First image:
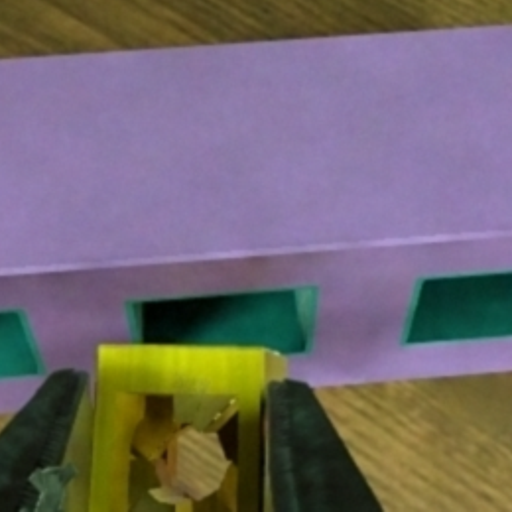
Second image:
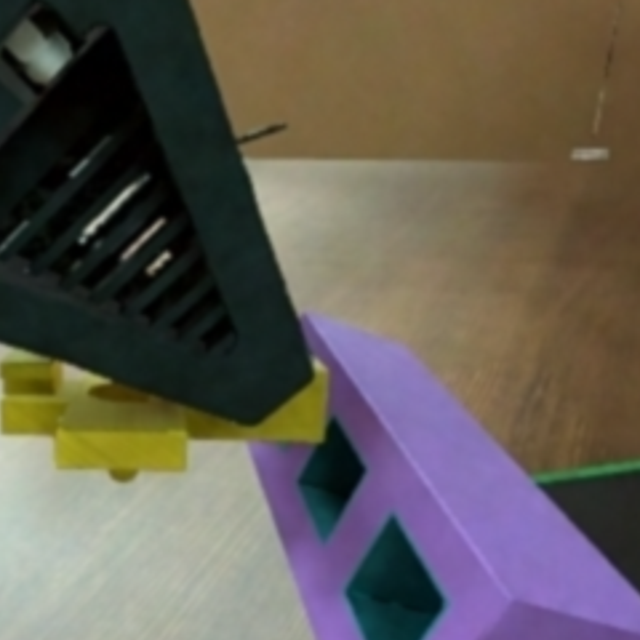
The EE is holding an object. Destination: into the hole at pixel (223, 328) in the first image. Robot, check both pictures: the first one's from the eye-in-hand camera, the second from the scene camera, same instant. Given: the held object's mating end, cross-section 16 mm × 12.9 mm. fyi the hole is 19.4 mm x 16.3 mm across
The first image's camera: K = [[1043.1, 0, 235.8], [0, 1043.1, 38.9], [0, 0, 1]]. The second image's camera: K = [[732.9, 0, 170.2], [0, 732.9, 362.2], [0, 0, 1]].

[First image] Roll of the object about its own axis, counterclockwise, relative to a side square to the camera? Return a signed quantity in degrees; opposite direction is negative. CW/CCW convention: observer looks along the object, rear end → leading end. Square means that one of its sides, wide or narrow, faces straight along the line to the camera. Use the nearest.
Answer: 14
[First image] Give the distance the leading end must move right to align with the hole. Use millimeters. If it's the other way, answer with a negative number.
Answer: 3.0
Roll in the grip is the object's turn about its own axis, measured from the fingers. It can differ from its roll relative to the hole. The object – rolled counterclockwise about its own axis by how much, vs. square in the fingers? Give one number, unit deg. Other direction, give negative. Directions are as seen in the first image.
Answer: 12
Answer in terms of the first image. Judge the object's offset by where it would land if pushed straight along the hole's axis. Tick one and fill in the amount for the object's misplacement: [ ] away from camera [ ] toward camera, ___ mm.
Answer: Toward camera, 13.6 mm
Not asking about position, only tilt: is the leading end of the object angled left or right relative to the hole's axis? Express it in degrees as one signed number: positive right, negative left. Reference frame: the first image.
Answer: 6
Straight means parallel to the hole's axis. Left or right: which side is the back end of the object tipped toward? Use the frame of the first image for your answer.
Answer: Left
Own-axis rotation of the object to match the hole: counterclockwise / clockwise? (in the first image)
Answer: Clockwise
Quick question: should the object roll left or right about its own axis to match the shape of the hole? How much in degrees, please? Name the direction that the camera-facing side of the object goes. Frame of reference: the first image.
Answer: 12 deg right
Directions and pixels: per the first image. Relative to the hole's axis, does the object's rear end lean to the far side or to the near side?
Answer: Far side
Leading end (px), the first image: (196, 350)
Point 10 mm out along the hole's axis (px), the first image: (230, 416)
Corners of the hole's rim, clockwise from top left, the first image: (131, 302), (311, 288), (305, 352), (143, 365)
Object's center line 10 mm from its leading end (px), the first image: (192, 459)
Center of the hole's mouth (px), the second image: (329, 476)
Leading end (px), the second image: (317, 395)
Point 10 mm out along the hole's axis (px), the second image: (281, 462)
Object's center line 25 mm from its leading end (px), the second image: (180, 392)
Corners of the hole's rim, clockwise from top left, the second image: (333, 415), (366, 470), (324, 543), (297, 481)
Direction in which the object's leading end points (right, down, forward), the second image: [1.00, 0.02, 0.00]
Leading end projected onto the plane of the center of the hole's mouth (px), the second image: (357, 408)
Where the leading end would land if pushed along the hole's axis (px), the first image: (191, 273)
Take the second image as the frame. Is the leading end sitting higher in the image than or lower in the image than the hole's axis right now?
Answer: Higher
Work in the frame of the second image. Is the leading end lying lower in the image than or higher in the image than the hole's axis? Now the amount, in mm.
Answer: 13.6 mm higher
